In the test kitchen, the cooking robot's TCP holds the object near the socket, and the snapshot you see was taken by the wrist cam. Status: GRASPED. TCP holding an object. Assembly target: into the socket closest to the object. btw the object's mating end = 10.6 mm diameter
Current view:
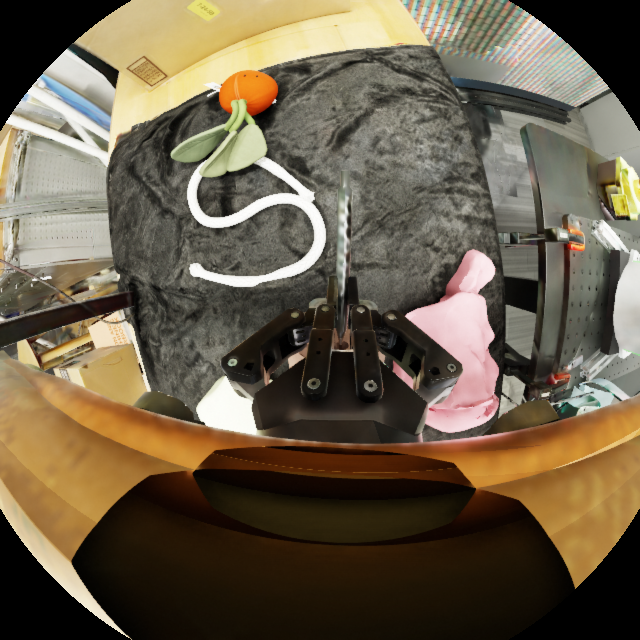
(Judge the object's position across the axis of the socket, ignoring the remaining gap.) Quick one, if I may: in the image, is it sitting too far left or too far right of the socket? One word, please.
left
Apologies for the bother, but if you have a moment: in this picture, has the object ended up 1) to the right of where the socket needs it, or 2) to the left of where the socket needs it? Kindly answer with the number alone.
2
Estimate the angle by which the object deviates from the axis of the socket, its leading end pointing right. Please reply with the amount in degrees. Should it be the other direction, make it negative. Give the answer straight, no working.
-1
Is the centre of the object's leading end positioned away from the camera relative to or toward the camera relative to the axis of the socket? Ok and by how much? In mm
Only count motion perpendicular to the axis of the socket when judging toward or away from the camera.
1.9 mm toward
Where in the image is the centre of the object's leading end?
[340, 344]
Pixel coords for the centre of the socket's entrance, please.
[342, 345]
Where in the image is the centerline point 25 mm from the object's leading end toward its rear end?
[341, 321]
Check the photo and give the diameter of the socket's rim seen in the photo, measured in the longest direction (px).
13
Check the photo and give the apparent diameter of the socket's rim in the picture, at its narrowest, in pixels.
9
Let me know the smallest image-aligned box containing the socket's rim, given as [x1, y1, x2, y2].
[335, 341, 348, 349]
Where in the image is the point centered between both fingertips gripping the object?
[342, 286]
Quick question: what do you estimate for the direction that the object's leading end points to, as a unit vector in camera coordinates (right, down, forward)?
[0.01, 0.81, 0.59]
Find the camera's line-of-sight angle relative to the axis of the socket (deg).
49
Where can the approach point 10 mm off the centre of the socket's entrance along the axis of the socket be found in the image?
[342, 336]
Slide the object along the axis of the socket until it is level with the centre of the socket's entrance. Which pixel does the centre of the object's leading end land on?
[340, 346]
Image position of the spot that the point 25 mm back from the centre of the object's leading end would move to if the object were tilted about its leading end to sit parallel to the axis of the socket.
[340, 321]
